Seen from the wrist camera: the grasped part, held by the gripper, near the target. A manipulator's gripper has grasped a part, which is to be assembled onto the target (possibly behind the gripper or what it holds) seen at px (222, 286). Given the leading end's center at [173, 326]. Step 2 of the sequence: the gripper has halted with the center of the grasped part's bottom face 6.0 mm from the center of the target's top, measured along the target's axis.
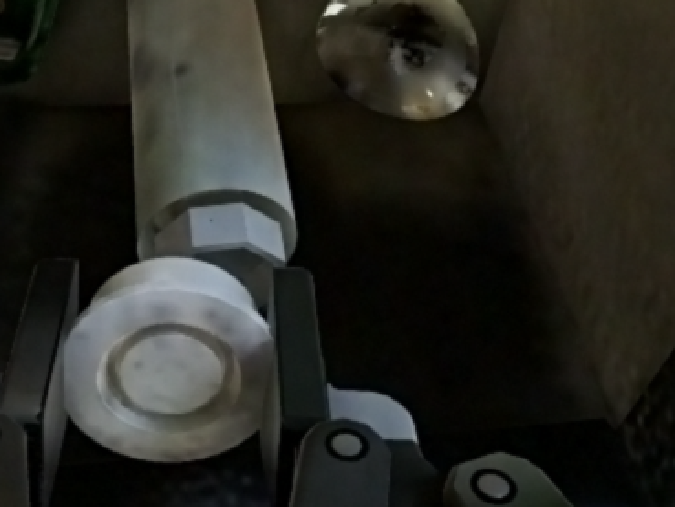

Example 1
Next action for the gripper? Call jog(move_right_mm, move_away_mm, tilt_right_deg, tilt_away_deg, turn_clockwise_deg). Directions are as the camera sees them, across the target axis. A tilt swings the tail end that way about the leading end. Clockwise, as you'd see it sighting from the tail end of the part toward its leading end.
jog(8.7, -1.2, 5, 14, 0)
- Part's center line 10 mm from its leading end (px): [170, 369]
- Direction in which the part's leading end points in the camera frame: [-0.04, -0.43, 0.90]
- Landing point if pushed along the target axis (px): [171, 296]
